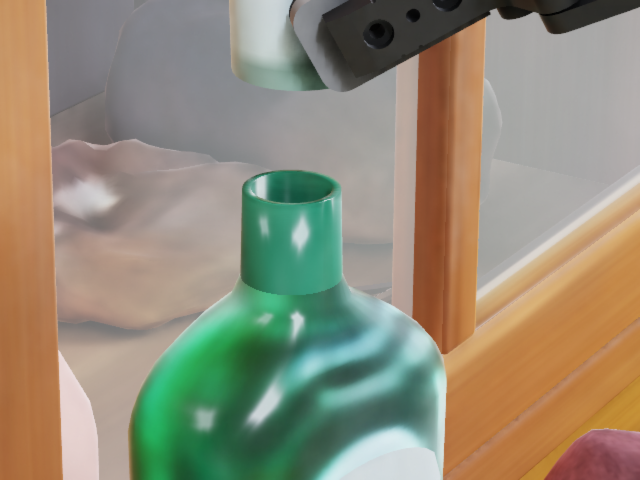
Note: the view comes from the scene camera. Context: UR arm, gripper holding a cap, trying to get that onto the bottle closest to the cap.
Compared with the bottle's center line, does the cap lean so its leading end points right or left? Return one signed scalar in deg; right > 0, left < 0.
1
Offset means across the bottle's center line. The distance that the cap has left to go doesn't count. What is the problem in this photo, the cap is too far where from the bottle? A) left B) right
B
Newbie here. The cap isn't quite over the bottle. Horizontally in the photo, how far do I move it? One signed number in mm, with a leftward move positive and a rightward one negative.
+2 mm
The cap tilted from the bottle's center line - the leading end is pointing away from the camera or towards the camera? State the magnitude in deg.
Away, 1 degree
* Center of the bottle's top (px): (291, 187)
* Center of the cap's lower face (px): (302, 65)
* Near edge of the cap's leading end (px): (302, 91)
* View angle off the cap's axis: 70 degrees
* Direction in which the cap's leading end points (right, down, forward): [0.02, 0.91, 0.41]
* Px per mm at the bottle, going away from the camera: 1.7
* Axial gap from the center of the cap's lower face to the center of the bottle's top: 28 mm
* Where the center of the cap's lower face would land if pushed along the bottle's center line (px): (302, 186)
